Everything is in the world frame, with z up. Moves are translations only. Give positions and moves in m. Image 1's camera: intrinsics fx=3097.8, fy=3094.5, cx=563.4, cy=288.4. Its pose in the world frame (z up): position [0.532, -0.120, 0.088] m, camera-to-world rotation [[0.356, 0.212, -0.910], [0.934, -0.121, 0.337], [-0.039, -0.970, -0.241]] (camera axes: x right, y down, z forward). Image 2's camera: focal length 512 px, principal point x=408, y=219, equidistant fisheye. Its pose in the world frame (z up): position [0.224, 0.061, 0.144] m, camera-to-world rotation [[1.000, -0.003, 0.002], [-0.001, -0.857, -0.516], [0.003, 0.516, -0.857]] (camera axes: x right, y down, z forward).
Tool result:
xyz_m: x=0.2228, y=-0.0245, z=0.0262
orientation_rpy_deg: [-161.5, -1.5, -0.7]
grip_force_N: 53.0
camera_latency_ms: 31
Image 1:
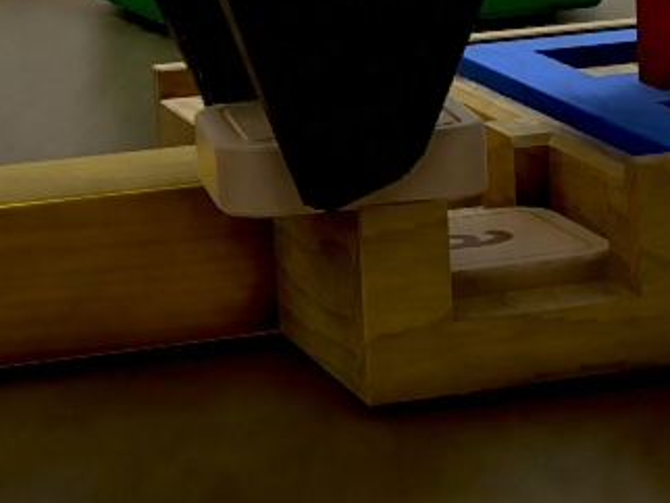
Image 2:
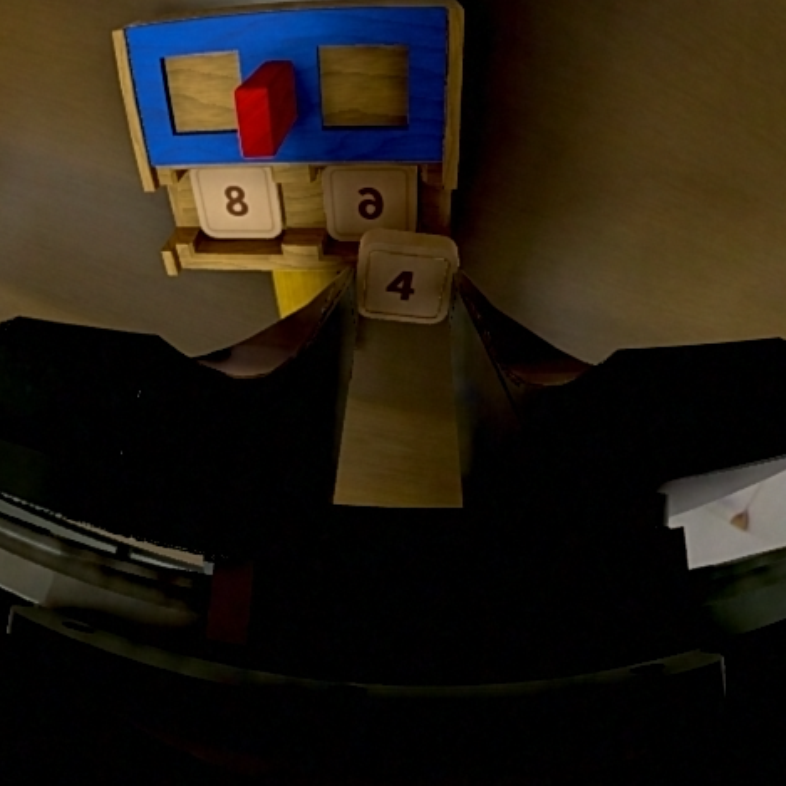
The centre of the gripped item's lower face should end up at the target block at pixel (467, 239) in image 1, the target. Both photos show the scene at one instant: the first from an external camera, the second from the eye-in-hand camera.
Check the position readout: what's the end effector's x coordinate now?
0.2228 m
